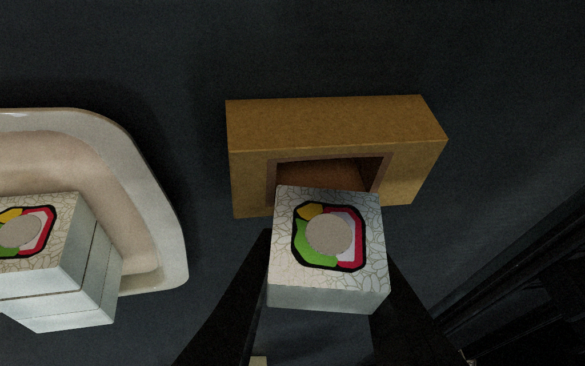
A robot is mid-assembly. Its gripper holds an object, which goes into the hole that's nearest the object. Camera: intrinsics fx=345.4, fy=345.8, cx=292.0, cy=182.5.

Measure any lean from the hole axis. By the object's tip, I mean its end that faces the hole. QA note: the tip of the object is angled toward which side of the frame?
Right

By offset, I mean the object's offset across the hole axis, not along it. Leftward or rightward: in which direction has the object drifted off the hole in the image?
Leftward

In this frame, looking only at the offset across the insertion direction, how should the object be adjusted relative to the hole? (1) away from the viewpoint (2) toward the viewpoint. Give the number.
2

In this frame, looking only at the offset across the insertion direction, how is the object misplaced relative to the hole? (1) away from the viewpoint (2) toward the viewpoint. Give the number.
1
